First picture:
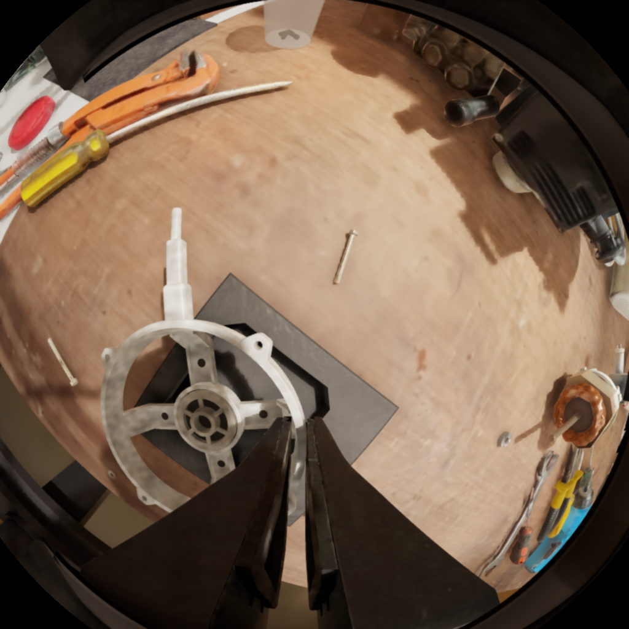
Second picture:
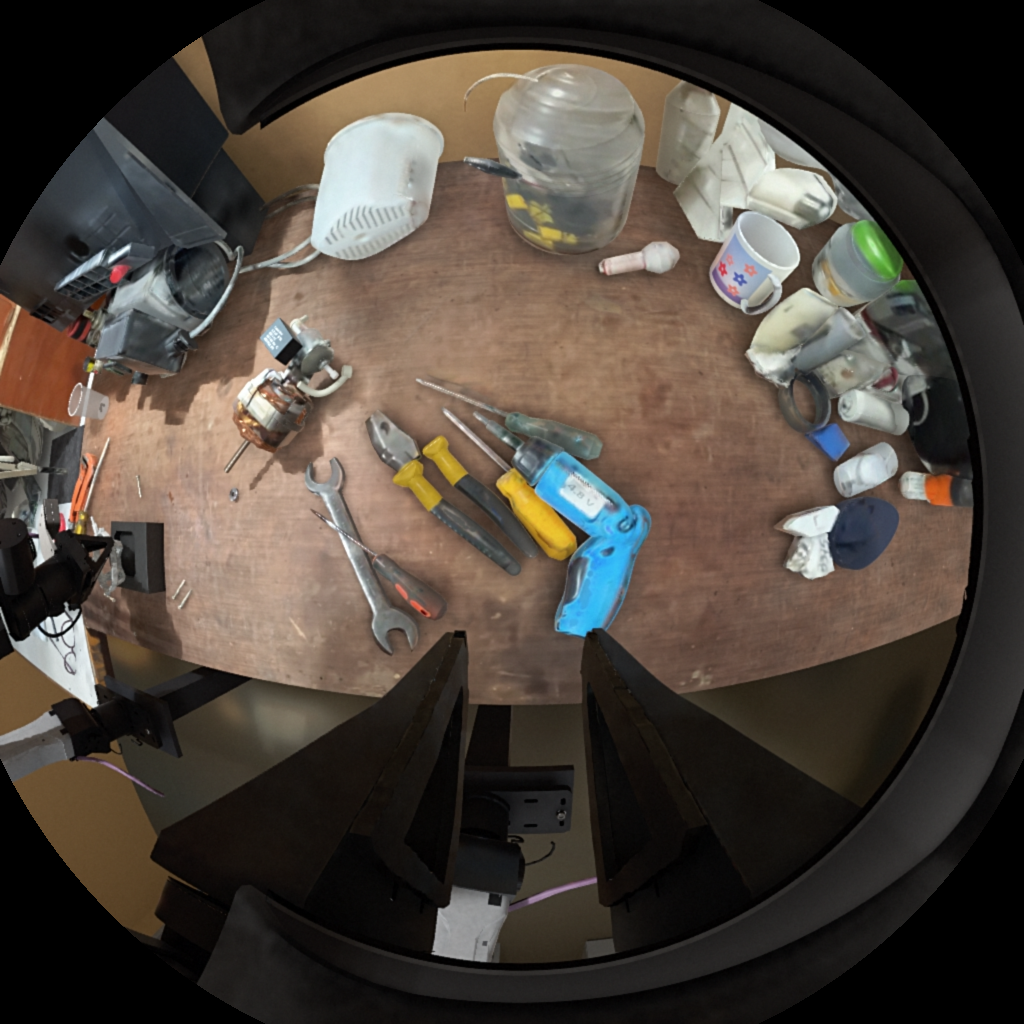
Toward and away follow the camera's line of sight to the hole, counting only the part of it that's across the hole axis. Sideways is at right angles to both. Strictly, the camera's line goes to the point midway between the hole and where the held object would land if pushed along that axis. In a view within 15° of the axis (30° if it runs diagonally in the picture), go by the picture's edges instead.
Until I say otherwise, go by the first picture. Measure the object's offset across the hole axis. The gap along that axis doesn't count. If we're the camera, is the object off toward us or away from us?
away from us
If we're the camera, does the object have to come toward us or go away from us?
toward us
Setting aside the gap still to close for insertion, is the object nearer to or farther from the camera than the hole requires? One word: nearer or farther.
farther
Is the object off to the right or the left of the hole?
It's off to the left.
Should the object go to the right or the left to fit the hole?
It should go to the right.
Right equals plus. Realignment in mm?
13 mm
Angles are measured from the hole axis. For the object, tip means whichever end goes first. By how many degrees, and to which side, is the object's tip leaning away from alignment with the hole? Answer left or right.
8 degrees, right
